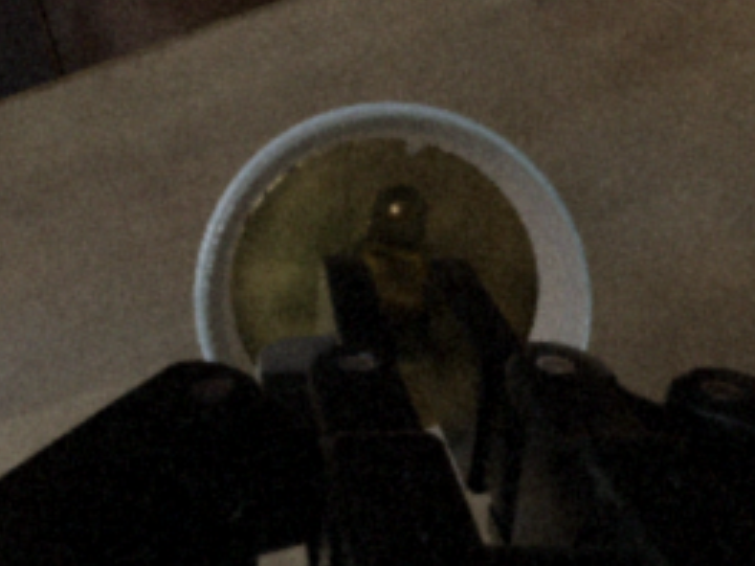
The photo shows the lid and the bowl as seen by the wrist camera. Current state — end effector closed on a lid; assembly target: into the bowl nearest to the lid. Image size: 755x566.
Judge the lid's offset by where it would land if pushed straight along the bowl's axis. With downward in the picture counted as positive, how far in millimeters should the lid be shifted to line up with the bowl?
+5.1 mm
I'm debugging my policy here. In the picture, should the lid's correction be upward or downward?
Downward
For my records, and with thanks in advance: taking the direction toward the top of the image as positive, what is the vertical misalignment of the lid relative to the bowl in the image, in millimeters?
+5.1 mm
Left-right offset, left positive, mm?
3.9 mm
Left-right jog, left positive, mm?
-3.9 mm
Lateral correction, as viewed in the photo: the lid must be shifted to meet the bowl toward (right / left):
Right
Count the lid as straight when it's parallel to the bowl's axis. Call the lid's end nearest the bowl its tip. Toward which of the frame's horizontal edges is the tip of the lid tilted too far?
Toward the top edge
